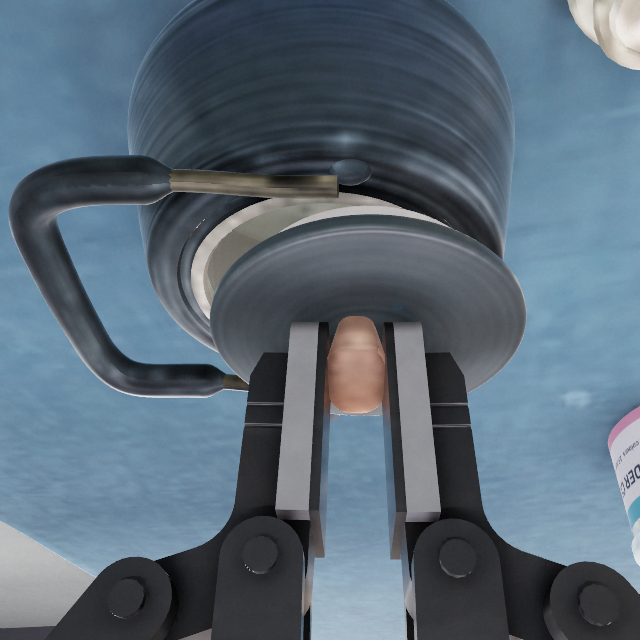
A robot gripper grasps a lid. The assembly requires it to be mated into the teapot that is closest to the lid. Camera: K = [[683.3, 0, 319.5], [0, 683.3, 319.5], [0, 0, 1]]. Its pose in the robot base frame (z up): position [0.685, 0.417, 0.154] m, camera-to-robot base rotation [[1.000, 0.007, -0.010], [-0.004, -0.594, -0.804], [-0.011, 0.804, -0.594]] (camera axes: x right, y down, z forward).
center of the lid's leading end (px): (365, 290)
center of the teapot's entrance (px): (324, 291)
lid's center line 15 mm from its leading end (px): (366, 349)
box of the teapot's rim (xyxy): [205, 204, 444, 356]
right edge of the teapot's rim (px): (444, 289)
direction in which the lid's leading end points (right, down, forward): [0.03, -0.79, 0.61]
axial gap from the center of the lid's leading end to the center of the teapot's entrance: 6.7 mm
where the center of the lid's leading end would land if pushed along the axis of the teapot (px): (364, 265)

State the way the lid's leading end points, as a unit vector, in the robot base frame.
[0.01, -0.02, -1.00]

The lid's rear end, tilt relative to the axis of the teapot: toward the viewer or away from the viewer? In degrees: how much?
toward, 1°

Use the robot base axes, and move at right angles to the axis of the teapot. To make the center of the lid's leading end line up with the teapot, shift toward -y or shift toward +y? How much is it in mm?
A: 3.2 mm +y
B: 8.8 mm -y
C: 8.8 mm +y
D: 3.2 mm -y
B

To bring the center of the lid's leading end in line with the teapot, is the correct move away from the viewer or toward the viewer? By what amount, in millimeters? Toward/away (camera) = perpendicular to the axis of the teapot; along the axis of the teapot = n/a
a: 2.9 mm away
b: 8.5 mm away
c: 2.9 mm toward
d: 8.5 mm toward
b

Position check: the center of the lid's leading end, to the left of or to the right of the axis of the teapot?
right

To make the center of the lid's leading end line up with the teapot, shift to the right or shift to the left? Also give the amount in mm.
left, 8.7 mm

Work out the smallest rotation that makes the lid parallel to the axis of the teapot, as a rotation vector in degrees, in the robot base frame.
[1, 1, 0]
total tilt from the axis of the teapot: 1°
